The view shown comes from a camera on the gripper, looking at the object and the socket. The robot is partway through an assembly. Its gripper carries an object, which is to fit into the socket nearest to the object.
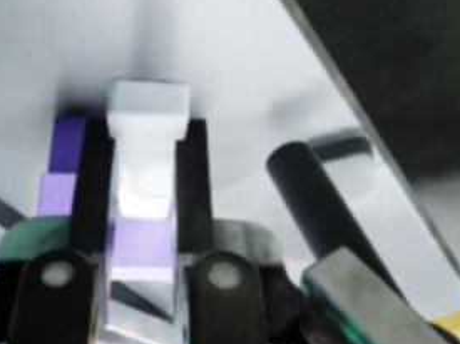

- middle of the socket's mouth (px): (138,204)
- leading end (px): (145,205)
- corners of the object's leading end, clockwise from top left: (123,193), (168,195), (167,217), (122,216)
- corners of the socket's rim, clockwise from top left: (114,191), (163,193), (162,218), (112,216)
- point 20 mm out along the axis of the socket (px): (140,185)
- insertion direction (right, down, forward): [-0.11, 0.51, 0.85]
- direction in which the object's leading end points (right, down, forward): [-0.09, 0.37, 0.92]
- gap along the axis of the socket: 0.9 mm
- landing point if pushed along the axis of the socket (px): (145,206)
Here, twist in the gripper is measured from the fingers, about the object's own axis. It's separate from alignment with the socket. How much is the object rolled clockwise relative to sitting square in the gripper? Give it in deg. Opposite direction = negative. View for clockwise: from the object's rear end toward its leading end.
0
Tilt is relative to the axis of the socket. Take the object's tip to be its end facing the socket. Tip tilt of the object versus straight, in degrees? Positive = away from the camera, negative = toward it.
+9°
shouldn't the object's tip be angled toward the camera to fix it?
yes
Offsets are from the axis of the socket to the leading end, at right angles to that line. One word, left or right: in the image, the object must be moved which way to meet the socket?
left
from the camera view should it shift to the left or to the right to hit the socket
to the left
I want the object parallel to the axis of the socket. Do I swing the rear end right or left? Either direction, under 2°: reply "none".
none
